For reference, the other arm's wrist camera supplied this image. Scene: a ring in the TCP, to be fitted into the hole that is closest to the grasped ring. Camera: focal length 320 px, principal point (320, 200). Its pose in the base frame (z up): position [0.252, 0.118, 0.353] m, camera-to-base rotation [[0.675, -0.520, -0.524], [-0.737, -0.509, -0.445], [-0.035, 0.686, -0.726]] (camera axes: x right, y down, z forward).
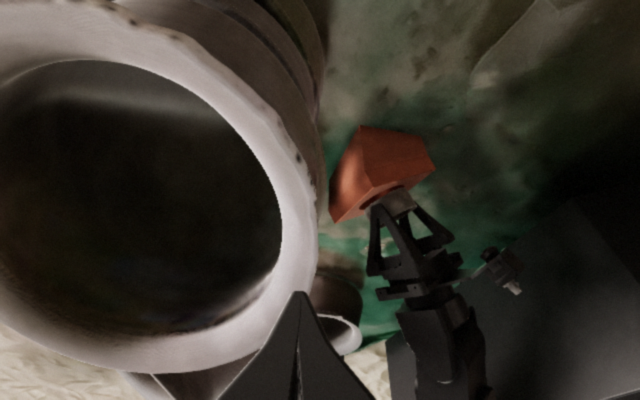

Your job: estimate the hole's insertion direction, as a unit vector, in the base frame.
[0.03, 0.62, -0.78]

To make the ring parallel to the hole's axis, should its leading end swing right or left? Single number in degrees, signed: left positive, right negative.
-3

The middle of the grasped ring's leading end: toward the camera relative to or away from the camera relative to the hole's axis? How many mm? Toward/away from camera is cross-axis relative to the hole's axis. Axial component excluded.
Can't tell exactly from this view: probably between 20.0 mm toward and 5.0 mm away. A closer look or another angle would help.

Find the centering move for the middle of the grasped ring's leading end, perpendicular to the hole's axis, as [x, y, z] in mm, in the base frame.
[-4.9, -5.3, -4.3]

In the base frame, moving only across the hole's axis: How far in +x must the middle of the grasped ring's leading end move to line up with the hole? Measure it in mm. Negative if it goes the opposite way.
-4.9

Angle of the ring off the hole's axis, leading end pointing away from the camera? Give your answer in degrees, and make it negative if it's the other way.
-2

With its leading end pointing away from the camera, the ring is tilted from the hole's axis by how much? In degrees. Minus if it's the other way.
-2
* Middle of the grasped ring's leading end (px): (384, 200)
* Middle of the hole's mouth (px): (381, 197)
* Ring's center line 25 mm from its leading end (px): (395, 217)
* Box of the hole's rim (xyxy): [359, 184, 404, 209]
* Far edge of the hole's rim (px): (383, 202)
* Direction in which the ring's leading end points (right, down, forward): [-0.46, -0.85, 0.26]
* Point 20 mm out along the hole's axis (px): (389, 212)
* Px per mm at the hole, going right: 0.8
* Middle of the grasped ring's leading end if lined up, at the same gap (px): (383, 201)
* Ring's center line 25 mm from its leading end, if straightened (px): (394, 218)
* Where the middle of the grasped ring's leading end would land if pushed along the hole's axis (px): (382, 195)
